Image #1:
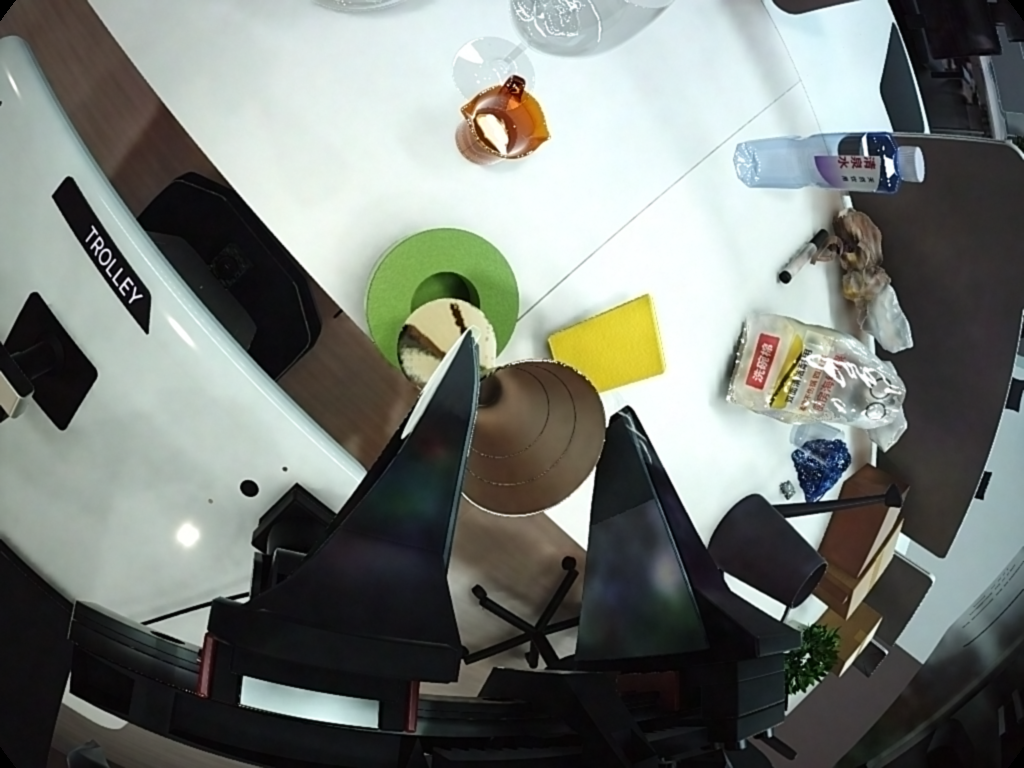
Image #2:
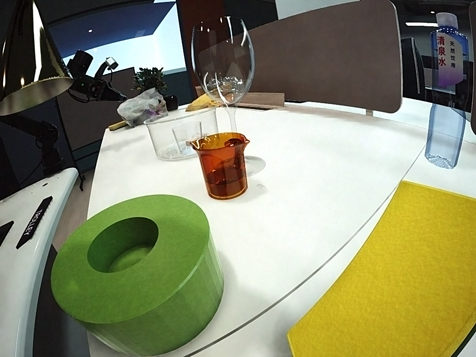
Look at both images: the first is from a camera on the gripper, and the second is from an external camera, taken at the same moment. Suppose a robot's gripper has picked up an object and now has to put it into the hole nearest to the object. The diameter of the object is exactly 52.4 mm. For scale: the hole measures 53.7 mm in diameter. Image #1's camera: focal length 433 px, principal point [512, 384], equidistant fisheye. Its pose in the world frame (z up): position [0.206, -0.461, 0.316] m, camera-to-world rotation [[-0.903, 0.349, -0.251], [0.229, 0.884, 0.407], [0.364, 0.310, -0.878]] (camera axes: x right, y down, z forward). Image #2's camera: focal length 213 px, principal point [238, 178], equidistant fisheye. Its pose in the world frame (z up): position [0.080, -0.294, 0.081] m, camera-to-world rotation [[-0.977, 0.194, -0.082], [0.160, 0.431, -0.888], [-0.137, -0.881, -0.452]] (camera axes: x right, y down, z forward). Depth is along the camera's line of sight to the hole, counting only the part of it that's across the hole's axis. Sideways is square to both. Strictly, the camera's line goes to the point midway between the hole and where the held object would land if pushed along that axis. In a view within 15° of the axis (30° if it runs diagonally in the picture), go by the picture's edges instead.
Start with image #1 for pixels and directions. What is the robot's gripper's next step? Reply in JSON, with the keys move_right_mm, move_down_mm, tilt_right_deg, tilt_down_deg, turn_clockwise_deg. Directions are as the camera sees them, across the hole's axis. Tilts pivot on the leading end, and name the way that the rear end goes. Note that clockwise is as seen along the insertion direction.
{"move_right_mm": 22.6, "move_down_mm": -5.1, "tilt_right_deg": 3, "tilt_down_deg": 3, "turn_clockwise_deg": 0}
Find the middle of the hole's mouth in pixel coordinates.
[445, 307]
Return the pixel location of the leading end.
[447, 348]
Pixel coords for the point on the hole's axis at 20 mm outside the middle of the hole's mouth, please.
[452, 311]
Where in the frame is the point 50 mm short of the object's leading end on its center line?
[467, 372]
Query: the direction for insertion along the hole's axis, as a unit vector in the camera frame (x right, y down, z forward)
[-0.36, -0.31, 0.88]
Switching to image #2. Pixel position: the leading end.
[33, 97]
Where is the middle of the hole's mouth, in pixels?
[121, 241]
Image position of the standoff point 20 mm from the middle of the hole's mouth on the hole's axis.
[107, 216]
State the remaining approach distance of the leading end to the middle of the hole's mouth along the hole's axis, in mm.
101.4 mm
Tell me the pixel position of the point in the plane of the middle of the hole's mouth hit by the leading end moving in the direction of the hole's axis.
[94, 244]
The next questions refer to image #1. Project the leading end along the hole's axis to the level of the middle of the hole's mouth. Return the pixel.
[416, 316]
